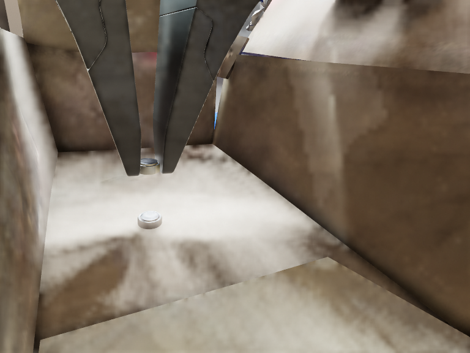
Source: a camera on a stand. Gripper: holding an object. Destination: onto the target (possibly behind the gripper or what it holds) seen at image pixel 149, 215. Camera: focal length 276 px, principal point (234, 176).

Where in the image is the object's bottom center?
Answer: (147, 170)
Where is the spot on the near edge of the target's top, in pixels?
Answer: (150, 221)
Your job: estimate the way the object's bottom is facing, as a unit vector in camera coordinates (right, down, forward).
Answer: [-0.13, 0.92, 0.38]
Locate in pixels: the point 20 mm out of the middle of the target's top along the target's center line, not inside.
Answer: (149, 165)
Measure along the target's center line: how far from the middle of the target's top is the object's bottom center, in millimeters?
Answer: 17.3 mm
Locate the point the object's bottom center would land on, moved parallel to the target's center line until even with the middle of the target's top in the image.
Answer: (147, 212)
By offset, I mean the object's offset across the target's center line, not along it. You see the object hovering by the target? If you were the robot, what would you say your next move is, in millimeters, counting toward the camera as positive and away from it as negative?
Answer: +1.7 mm
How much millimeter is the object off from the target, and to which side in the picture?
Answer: 0.7 mm to the left
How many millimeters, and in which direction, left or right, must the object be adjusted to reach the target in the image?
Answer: 0.7 mm, right
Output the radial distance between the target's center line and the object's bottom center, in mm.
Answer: 1.9 mm
